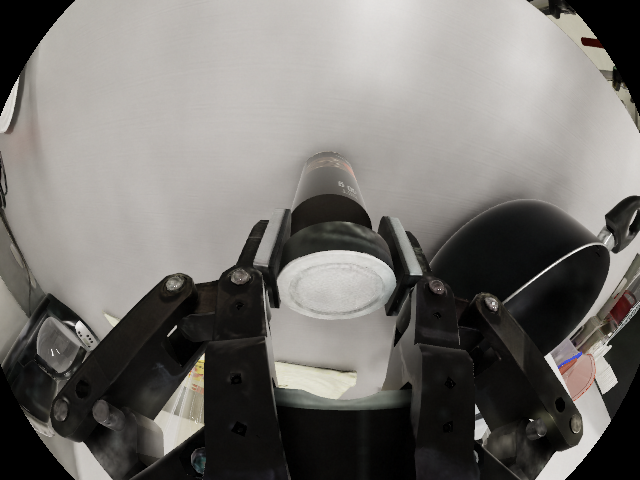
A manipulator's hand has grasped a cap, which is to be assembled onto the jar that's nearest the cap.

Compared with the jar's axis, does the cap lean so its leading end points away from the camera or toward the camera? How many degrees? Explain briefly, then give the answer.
Leading end at (335, 263)
10 mm back along its center line: (336, 286)
If it were straight, that would be at (336, 282)
The difference has a component of 4.2 px away from the camera
At about 2.12 px/mm, that's 4.2 / 2.12 = 2.0 mm
Its back end leans asin(2.0 / 10) = 12° that way, so its leading end points toward the camera
Final answer: toward, 12 degrees
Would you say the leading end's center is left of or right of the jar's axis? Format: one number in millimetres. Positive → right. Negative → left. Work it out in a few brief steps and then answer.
Leading end at (335, 263), jar at (329, 234)
Gap along the axis ≈ 26.3 mm
Pushed straight on, it lands at (333, 227)
Its miss has a component of 4.4 px right
Scale that way ≈ 2.17 px/mm
Offset = 4.4 / 2.17 = 2.0 mm
Final answer: 2.0
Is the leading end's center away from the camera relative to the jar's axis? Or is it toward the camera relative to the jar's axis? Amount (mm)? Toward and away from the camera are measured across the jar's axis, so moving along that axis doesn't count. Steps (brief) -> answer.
Leading end at (335, 263), jar at (329, 234)
Gap along the axis ≈ 26.3 mm
Pushed straight on, it lands at (333, 227)
Its miss has a component of 6.7 px toward the camera
Scale that way ≈ 1.85 px/mm
Offset = 6.7 / 1.85 = 3.6 mm
Final answer: toward, 3.6 mm
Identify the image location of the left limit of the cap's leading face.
(281, 264)
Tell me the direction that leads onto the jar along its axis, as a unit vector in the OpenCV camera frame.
[0.02, -0.55, 0.83]
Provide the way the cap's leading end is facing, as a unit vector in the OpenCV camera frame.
[0.02, -0.71, 0.71]
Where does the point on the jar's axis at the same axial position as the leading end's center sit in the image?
(330, 271)
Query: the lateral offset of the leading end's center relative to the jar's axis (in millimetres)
4.1 mm
